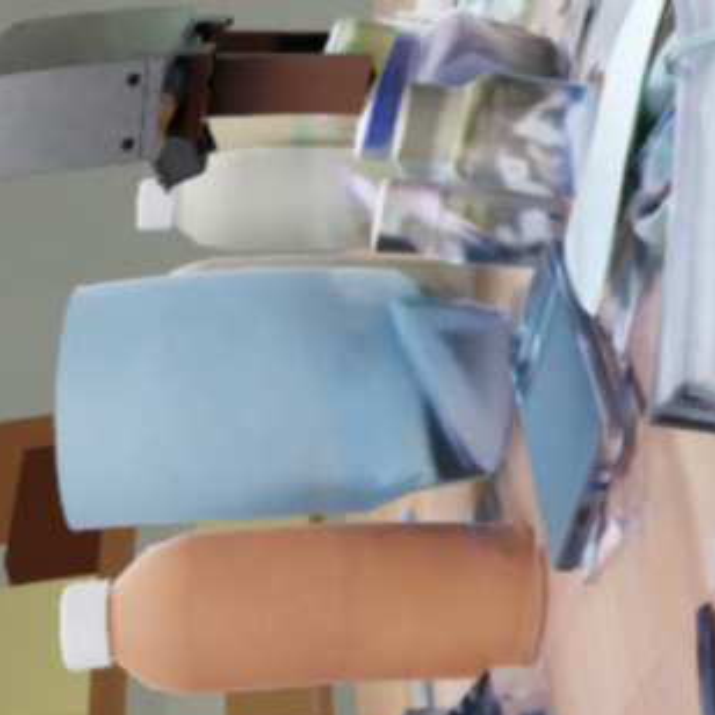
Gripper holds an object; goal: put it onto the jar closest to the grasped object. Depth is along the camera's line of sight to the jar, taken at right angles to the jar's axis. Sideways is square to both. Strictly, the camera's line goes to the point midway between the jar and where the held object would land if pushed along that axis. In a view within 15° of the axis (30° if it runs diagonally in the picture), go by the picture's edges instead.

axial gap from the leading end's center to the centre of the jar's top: 13 mm
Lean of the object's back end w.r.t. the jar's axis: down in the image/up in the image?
up
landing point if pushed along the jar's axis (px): (408, 76)
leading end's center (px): (375, 74)
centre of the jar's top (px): (401, 121)
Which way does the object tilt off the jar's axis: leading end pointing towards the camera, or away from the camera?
away
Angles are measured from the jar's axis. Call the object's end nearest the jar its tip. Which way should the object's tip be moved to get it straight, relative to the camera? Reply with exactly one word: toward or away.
toward
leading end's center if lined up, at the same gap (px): (368, 119)
